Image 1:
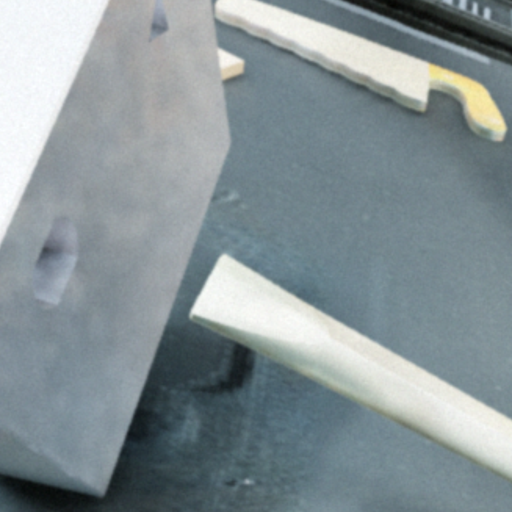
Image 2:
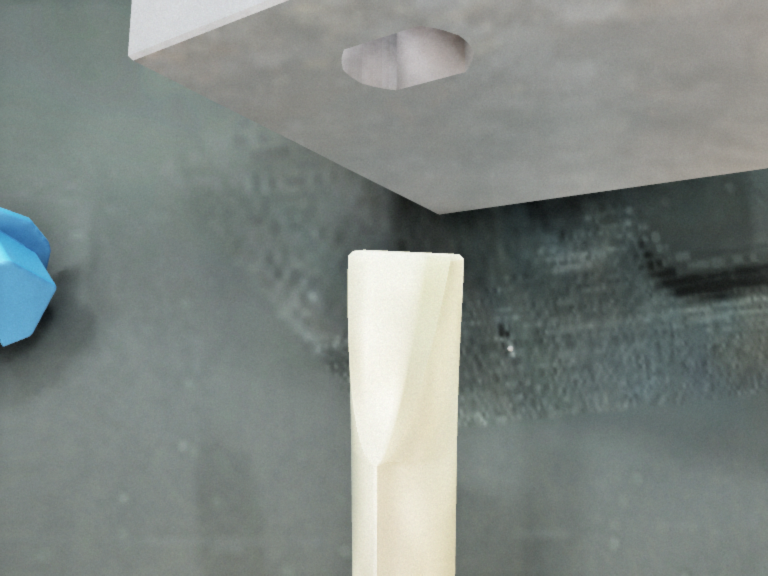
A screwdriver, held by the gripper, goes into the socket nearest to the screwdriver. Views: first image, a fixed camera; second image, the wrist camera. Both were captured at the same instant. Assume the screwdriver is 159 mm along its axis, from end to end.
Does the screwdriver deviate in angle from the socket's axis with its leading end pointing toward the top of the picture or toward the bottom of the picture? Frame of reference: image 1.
up
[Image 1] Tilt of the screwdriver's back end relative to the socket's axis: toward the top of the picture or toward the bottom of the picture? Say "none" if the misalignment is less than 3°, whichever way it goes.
down
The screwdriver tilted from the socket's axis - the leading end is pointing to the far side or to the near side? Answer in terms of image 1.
near side
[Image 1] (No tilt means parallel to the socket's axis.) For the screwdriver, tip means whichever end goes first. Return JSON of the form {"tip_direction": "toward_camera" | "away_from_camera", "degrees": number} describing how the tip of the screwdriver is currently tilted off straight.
{"tip_direction": "toward_camera", "degrees": 10}
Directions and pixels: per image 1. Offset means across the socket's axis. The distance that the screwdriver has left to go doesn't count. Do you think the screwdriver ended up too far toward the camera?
Yes
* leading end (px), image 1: (205, 285)
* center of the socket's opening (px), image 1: (56, 263)
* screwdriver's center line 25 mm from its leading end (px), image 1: (341, 359)
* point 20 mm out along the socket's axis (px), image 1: (184, 301)
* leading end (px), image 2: (404, 252)
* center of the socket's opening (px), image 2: (406, 61)
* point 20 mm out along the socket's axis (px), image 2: (405, 230)
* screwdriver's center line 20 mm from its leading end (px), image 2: (403, 439)
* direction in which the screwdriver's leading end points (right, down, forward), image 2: [0.00, -0.99, -0.13]
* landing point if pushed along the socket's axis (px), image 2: (405, 40)
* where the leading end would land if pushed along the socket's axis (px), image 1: (52, 238)
